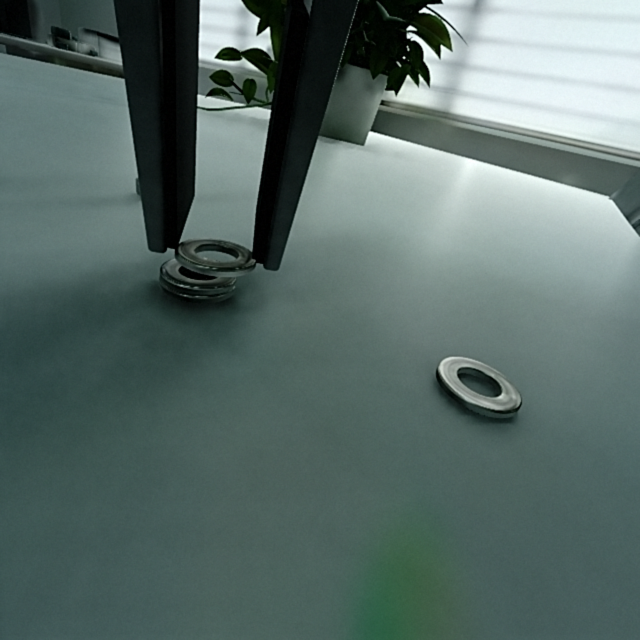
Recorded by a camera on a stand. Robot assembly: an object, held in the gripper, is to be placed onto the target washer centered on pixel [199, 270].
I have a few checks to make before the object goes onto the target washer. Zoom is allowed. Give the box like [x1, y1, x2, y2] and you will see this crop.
[100, 160, 290, 350]
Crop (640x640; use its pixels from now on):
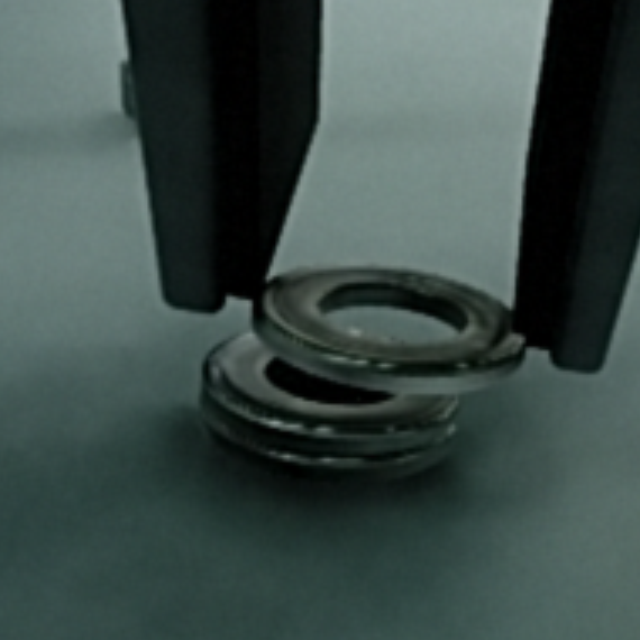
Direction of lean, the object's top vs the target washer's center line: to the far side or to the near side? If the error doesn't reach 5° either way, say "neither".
neither
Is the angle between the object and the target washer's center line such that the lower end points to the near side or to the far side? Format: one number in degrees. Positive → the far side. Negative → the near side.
0
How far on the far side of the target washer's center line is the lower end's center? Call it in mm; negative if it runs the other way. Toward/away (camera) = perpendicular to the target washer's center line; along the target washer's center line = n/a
-5.0
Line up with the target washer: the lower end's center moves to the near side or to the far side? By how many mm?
far side, 5.0 mm
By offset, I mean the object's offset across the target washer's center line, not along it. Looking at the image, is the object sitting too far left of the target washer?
No
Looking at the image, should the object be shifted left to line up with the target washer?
Yes
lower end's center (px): (392, 336)
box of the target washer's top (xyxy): [201, 323, 461, 431]
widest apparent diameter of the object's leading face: 276 px
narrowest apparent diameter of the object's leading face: 105 px
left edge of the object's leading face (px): (251, 319)
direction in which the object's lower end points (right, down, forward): [-0.22, 0.84, 0.49]
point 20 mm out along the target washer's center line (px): (353, 118)
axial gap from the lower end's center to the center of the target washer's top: 5.8 mm
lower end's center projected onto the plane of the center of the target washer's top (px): (385, 406)
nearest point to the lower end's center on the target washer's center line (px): (340, 304)
